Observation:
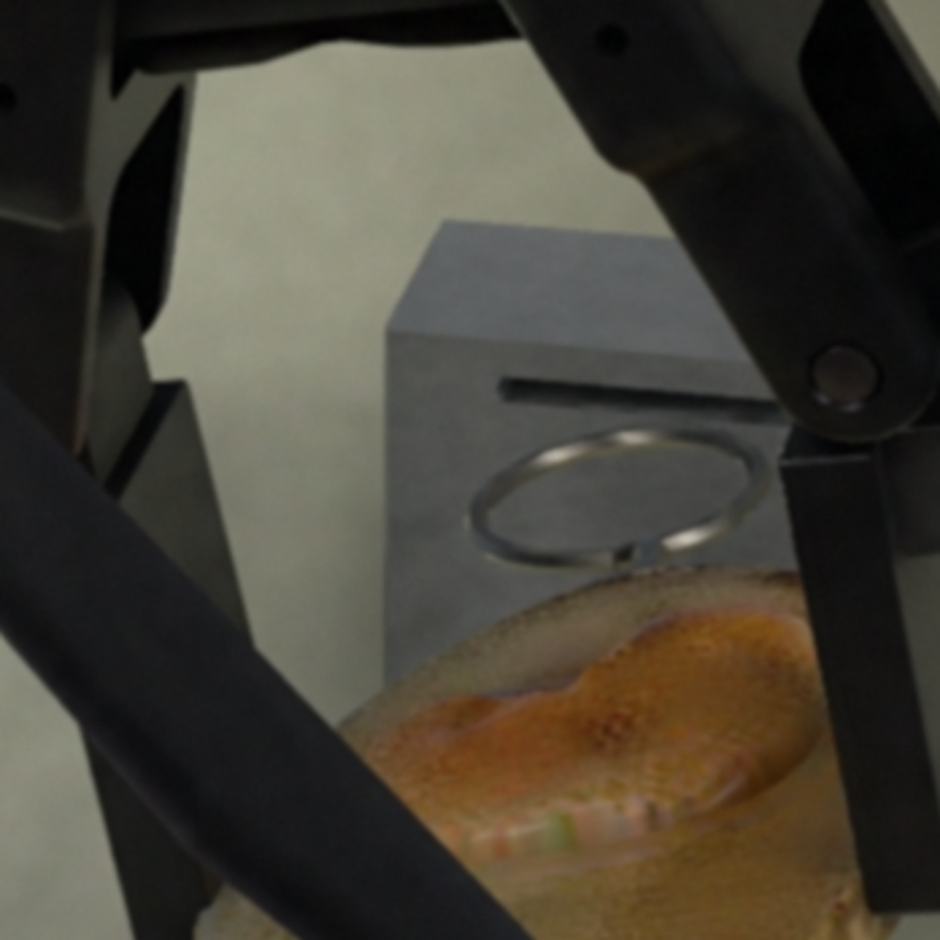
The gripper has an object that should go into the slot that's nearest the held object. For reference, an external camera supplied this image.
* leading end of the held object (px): (643, 432)
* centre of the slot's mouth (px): (646, 401)
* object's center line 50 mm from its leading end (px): (539, 700)
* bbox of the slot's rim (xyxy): [495, 375, 799, 428]
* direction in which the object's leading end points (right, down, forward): [0.26, -0.40, 0.88]
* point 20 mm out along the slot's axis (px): (605, 495)
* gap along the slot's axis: 13.1 mm
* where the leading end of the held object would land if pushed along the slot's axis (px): (669, 372)

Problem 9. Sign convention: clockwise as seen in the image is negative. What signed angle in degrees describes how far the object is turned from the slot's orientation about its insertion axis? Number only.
11

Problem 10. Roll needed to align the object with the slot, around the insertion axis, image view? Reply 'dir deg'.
cw 11

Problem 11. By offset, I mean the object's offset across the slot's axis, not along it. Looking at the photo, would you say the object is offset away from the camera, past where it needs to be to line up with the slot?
No

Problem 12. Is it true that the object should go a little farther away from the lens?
Yes

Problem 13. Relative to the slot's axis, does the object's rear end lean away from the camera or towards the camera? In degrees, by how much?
away, 1 degree

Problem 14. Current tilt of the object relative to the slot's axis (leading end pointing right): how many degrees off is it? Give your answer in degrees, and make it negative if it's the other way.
-1

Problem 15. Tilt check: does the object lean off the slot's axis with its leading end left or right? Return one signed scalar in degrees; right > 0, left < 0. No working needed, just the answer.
-1
